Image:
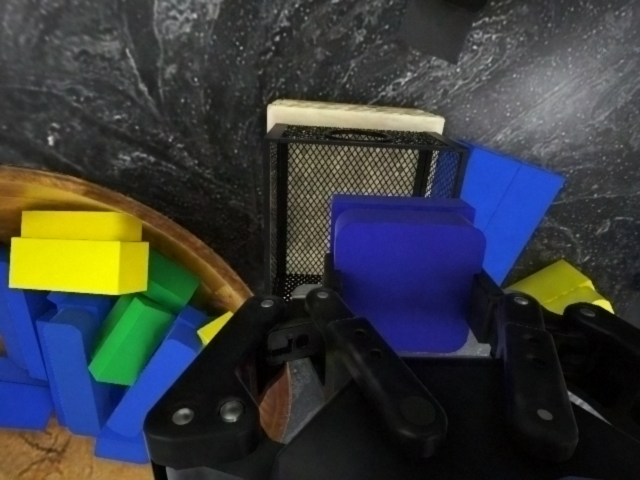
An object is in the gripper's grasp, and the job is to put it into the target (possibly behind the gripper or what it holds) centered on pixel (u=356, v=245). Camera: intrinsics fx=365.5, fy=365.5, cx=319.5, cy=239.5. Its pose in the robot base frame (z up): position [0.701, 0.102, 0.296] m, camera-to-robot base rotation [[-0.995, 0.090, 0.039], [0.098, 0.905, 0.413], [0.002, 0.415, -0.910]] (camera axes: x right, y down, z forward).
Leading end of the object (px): [390, 256]
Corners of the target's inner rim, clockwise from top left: [269, 141], [463, 151], [425, 328], [270, 321]
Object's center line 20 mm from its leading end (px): [397, 272]
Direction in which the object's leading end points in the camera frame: [0.03, -0.35, 0.94]
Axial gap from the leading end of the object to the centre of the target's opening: 9.8 mm
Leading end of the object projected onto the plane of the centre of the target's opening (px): [387, 248]
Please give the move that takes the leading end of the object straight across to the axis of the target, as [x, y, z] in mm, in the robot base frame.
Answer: [16.7, -3.1, 0.0]
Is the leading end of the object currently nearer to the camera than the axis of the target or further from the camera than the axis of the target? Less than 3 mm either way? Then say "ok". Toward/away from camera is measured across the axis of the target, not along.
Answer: Further
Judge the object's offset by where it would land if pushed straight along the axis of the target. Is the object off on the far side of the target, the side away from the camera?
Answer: Yes
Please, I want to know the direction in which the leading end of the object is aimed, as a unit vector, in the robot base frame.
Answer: [-0.03, 0.08, -1.00]
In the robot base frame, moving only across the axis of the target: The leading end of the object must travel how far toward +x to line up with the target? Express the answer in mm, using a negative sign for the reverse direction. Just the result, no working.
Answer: 16.7
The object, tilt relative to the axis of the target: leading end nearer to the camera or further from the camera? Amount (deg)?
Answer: 4.7° further
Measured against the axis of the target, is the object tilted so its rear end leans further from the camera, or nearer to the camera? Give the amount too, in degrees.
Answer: 4.7° nearer
